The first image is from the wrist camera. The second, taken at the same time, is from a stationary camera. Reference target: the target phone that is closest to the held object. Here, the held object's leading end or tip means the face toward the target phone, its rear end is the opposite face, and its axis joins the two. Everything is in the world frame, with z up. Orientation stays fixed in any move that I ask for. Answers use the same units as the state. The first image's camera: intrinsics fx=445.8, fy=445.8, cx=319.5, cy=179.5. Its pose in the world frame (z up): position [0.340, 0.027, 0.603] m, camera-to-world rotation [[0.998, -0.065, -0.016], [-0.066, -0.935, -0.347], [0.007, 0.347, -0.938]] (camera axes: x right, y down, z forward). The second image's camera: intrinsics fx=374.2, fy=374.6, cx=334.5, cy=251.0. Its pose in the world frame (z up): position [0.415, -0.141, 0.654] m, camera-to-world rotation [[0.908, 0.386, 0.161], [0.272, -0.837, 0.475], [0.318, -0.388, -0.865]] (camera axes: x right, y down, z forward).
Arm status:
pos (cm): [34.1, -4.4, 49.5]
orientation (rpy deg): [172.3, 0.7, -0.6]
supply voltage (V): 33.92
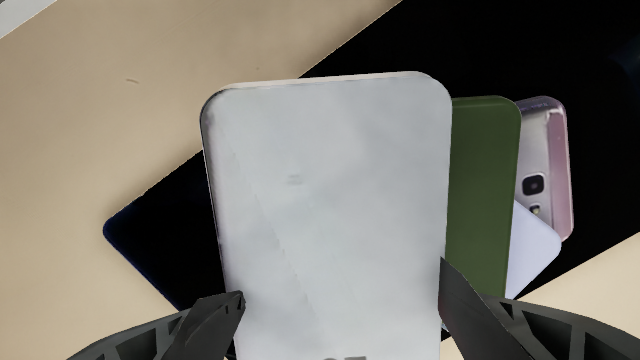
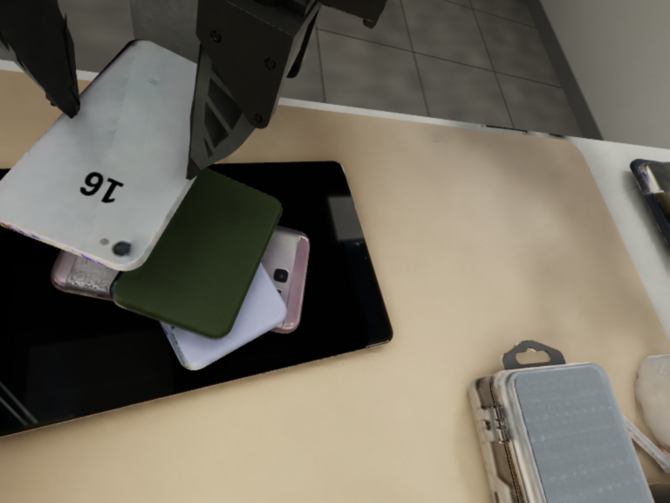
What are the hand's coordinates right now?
[34.1, -4.4, 49.5]
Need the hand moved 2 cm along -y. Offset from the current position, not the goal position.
[0.0, -2.0, 0.0]
